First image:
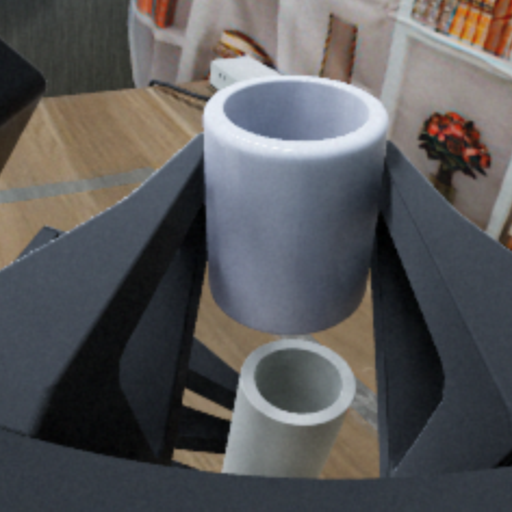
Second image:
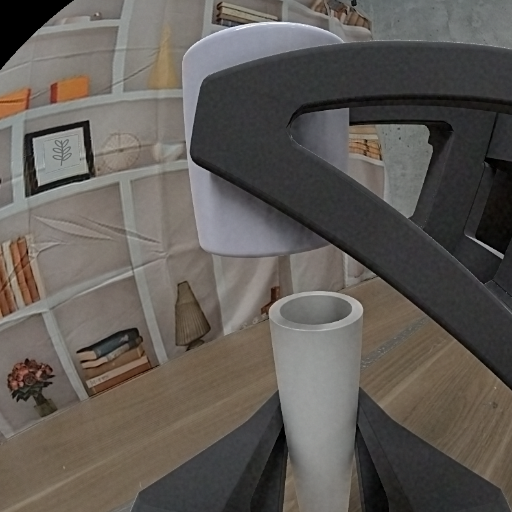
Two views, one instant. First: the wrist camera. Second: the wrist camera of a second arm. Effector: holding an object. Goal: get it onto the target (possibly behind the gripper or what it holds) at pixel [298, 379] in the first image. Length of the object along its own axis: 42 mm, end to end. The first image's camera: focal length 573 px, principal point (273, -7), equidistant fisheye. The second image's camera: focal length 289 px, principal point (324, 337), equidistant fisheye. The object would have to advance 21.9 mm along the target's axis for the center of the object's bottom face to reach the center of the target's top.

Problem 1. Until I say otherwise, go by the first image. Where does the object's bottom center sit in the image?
(287, 282)

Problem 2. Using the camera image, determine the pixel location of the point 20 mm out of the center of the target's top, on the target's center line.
(314, 322)

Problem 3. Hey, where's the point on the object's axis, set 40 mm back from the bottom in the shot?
(296, 117)

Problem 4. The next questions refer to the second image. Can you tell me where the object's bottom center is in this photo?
(273, 233)

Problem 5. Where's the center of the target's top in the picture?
(315, 307)

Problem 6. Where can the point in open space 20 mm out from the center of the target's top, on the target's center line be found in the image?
(313, 234)

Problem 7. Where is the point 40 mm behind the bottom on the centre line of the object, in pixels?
(265, 59)

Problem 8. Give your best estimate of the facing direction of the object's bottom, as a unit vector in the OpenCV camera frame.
[0.01, 0.81, 0.59]

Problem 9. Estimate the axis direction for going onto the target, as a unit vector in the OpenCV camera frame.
[0.02, 0.87, 0.50]

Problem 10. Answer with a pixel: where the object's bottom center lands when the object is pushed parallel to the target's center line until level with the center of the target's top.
(280, 319)

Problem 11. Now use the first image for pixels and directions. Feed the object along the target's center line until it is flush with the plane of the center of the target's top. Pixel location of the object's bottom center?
(273, 346)

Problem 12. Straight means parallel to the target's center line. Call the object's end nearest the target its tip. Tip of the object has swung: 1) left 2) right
2

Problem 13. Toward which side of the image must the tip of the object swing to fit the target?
Left

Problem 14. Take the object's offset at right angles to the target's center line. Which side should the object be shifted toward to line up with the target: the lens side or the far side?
the lens side

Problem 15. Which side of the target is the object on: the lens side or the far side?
the far side

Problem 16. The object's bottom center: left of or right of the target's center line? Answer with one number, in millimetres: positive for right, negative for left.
-7.4

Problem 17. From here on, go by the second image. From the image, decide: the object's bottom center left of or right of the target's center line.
left

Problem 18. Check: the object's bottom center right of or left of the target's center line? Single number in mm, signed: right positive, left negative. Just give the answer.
-9.4
